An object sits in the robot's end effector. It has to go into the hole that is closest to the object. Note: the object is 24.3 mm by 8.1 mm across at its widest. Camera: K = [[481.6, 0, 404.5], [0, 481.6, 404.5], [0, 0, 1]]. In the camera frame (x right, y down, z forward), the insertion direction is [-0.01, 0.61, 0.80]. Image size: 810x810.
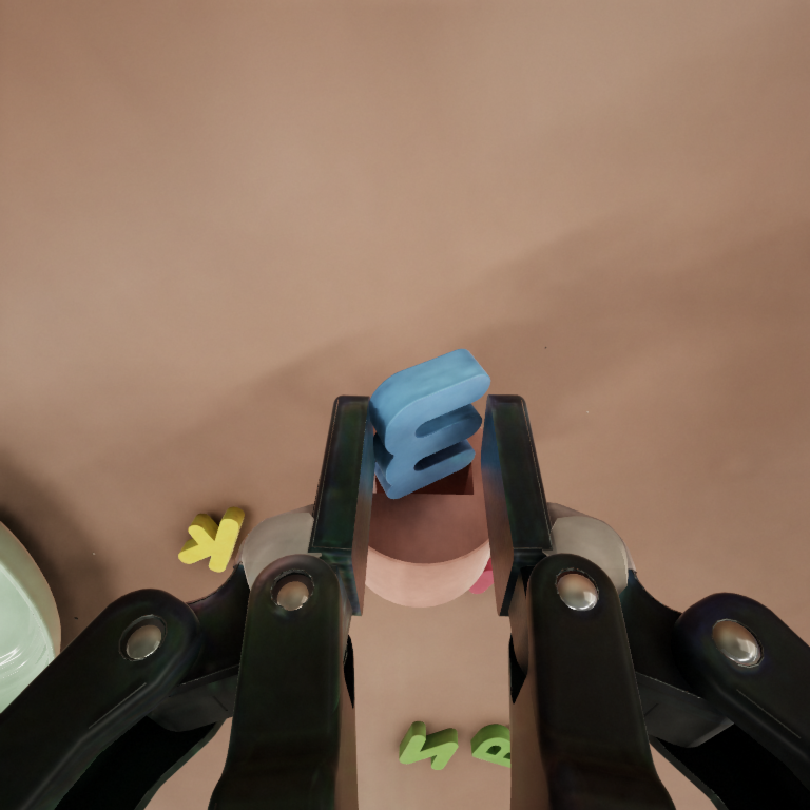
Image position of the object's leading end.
(423, 471)

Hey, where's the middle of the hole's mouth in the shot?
(422, 476)

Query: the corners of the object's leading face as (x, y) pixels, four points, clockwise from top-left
(377, 475), (452, 443), (468, 467), (391, 502)

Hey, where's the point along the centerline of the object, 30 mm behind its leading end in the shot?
(429, 397)

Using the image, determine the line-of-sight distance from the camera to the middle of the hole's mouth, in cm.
12.6 cm

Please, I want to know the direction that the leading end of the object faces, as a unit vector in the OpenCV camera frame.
[-0.01, 0.61, 0.79]

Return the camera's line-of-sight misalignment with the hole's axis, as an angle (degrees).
29°

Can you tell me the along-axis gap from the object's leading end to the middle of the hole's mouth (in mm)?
3.8 mm

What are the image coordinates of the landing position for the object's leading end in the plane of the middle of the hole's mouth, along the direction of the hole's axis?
(422, 478)

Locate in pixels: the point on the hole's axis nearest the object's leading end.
(423, 469)

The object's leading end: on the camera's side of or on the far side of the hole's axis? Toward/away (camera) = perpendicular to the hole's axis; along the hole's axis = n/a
Camera's side

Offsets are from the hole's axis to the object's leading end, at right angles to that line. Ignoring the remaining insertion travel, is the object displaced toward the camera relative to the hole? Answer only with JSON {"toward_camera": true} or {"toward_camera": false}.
{"toward_camera": true}

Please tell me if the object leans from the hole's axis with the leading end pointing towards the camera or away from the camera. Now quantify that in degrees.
Towards, 1°

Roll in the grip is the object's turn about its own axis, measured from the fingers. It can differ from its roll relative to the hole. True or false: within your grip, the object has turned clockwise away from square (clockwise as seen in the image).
False

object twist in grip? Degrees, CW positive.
-27°

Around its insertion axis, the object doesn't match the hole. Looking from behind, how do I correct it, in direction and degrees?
Clockwise by 28°

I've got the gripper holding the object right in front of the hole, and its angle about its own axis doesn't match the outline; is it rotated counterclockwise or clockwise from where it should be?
It's rotated 28° counterclockwise from where it should be.

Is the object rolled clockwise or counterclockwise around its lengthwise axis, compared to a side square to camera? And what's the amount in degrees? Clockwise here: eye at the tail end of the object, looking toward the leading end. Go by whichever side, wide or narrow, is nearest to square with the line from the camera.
Counterclockwise, 32°

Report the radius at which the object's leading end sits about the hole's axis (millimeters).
0.6 mm
